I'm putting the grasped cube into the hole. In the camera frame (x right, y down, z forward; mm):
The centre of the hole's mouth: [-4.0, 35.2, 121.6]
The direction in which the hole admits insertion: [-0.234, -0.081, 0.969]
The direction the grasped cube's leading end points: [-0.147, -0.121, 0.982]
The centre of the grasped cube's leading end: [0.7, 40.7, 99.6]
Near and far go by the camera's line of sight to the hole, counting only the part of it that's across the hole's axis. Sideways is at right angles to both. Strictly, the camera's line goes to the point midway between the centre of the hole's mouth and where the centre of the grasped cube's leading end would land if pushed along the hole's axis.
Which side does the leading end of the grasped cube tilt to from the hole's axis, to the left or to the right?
right
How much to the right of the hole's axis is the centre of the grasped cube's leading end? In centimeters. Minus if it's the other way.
-0.22
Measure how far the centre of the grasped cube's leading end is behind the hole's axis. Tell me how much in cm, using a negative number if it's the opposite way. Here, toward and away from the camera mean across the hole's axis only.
0.29
